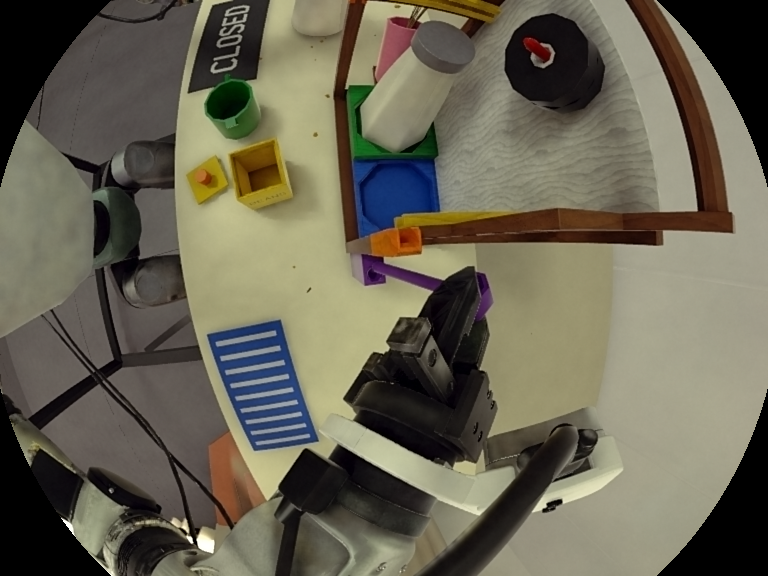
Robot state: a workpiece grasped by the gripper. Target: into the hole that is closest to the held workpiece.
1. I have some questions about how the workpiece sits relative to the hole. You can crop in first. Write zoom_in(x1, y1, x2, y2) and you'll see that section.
zoom_in(320, 210, 420, 310)
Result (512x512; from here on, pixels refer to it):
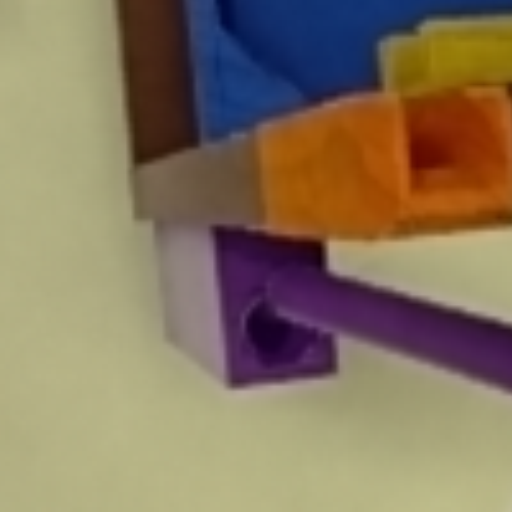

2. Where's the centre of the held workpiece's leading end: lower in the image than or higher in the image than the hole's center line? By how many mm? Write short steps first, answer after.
Leading end at (284, 287), hole at (278, 326)
Gap along the axis ≈ 3.5 mm
Pushed straight in, it lands at (280, 286)
Its miss has a component of 40.6 px toward the top of the picture
Scale that way ≈ 5.78 px/mm
Offset = 40.6 / 5.78 = 7.0 mm
Answer: Higher, 7.0 mm

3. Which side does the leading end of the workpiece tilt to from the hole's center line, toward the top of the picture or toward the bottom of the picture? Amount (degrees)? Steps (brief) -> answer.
Leading end at (284, 287)
50 mm back along its center line: (471, 345)
If it were straight, that would be at (357, 307)
The difference has a component of 42.4 px toward the bottom of the picture
At about 7.2 px/mm, that's 42.4 / 7.2 = 5.9 mm
Its rear end leans asin(5.9 / 50) = 7° that way, so its leading end points toward the top of the picture
Answer: Up, 7°

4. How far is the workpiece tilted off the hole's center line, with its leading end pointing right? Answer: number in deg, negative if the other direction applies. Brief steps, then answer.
Leading end at (284, 287)
50 mm back along its center line: (471, 345)
If it were straight, that would be at (357, 307)
The difference has a component of 121.5 px right
At about 6.91 px/mm, that's 121.5 / 6.91 = 17.6 mm
Its rear end leans asin(17.6 / 50) = 21° that way, so its leading end points left
Answer: -21

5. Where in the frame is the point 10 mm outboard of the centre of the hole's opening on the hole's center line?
(290, 331)

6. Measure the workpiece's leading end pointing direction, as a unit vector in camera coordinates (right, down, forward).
[-0.56, -0.23, 0.80]
